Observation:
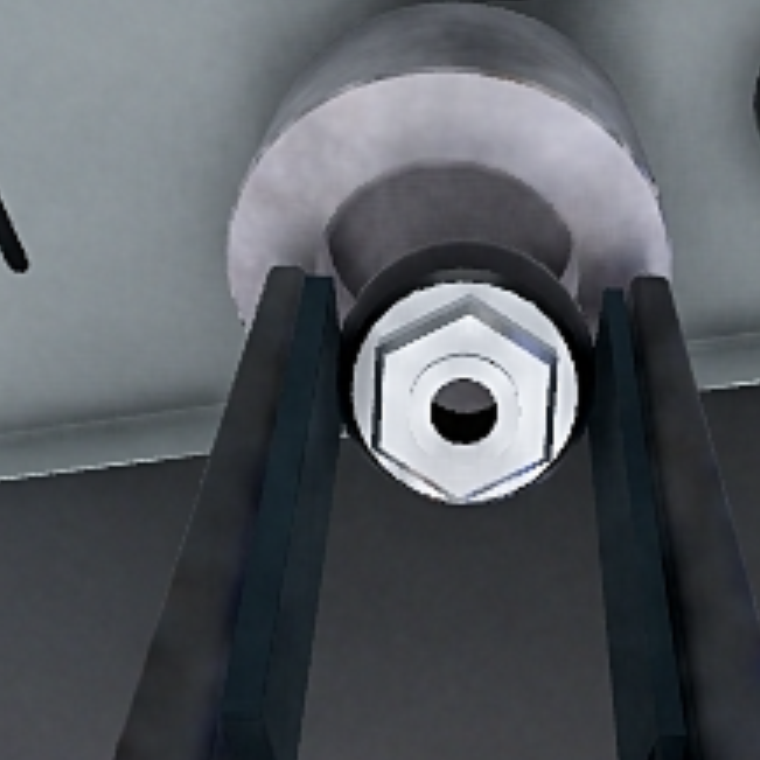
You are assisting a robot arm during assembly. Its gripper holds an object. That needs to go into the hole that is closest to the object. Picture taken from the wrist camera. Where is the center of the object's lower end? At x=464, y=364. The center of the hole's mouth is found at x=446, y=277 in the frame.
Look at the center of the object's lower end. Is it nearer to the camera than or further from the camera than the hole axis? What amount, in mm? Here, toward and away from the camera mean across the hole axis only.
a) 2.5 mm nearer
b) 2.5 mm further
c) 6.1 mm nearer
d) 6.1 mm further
d
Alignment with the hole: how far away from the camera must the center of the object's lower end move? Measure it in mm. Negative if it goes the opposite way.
-6.1
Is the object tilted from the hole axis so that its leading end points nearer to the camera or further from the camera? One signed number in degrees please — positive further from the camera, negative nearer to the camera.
20
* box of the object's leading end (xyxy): [337, 238, 593, 487]
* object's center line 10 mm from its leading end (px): x=464, y=394
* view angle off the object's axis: 18°
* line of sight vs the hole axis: 33°
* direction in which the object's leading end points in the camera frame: [0.04, -0.09, 1.00]
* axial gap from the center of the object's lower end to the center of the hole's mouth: 8.7 mm
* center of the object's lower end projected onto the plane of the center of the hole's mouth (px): x=466, y=320
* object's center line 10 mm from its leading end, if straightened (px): x=463, y=423
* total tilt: 20°
